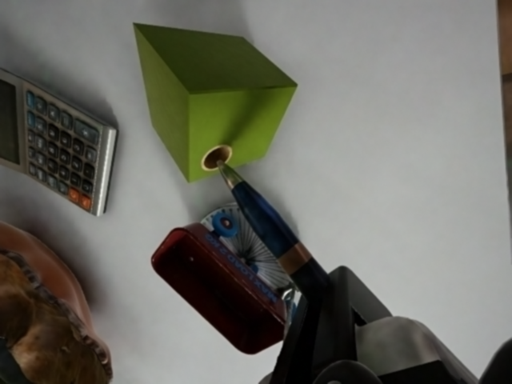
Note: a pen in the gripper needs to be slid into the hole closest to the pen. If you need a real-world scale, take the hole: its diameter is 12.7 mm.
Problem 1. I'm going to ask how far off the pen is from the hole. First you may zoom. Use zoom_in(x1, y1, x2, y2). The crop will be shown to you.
zoom_in(170, 90, 310, 230)
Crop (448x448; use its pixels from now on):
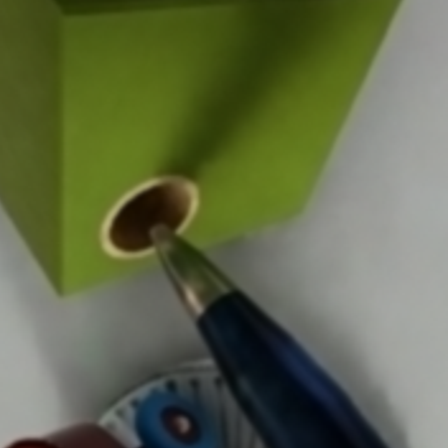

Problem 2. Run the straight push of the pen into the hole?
Not yet. Move the pen 1.6 mm to the far side. Then push it straight in.

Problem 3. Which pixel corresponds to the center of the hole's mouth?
(151,219)

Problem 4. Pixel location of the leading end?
(157,230)

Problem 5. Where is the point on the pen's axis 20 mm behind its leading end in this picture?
(244,341)

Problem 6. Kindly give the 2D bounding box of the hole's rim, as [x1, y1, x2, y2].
[109, 183, 191, 252]

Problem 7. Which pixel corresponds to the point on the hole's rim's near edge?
(134,195)

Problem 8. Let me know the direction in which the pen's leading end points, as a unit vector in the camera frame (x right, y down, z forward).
[-0.60, -0.73, 0.32]

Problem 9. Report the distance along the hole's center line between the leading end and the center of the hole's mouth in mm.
3.0 mm

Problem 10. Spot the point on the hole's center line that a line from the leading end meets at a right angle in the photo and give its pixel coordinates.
(162,234)

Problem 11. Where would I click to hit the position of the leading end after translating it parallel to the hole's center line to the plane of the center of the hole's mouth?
(145,214)

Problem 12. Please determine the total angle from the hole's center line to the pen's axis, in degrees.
1
